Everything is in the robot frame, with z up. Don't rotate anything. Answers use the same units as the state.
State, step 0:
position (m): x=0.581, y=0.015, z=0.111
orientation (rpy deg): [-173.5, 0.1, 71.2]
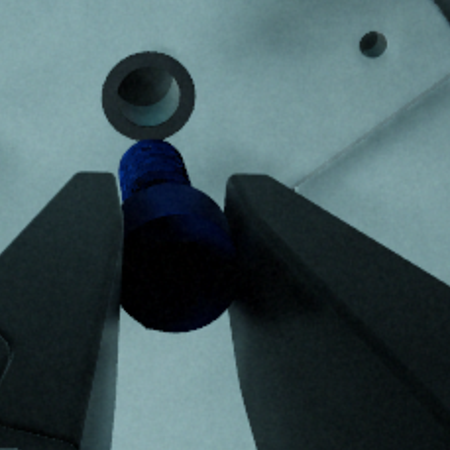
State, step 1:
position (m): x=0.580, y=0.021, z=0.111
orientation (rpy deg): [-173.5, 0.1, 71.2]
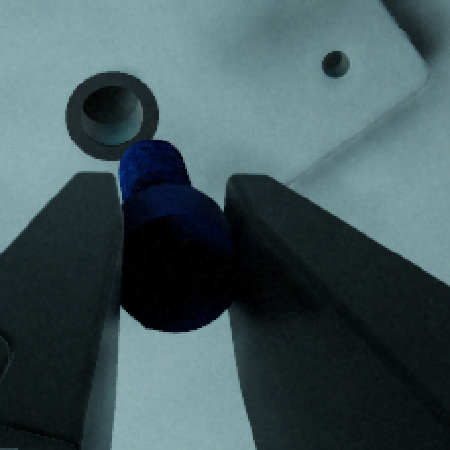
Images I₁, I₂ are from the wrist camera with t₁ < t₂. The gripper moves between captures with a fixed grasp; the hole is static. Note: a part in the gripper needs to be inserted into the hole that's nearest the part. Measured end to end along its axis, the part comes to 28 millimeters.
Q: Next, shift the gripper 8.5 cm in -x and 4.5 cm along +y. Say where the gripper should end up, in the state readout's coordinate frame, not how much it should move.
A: x=0.495, y=0.066, z=0.111
